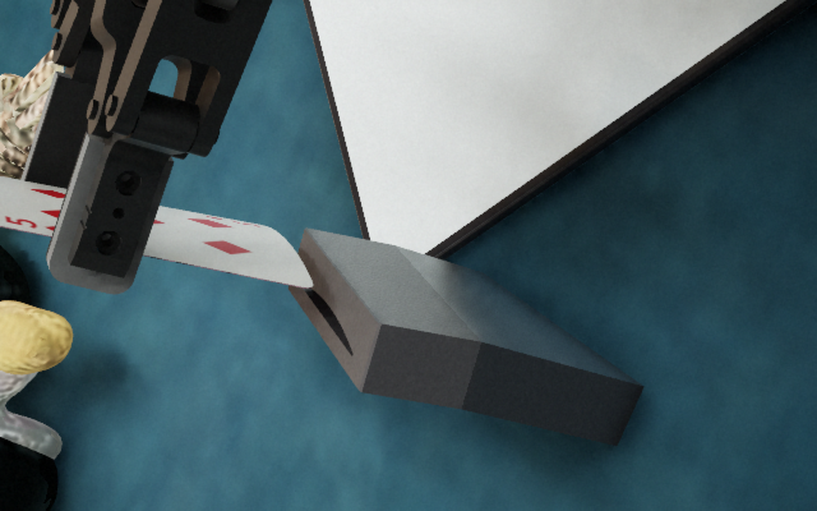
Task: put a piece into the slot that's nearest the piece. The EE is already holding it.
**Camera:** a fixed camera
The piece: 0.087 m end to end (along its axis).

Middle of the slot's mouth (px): (327, 312)
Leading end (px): (291, 252)
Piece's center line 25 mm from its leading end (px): (205, 235)
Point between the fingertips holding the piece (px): (73, 231)
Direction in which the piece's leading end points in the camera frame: [0.92, 0.18, 0.36]
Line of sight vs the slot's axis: 72 deg
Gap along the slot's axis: 6.9 mm
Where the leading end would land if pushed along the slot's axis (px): (315, 256)
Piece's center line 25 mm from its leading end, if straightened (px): (205, 235)
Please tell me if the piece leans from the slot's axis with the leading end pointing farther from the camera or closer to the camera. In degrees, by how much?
1 deg farther
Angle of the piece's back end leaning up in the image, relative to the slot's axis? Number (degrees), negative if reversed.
0
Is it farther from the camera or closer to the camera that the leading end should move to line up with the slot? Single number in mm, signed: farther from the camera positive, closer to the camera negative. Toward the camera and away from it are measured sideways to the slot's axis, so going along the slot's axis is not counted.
-19.3
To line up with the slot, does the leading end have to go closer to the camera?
Yes
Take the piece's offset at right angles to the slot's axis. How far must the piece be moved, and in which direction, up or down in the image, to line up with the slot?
14.4 mm down
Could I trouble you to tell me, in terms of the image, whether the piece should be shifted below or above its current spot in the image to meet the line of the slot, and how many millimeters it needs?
Below, 14.4 mm
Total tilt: 1 deg
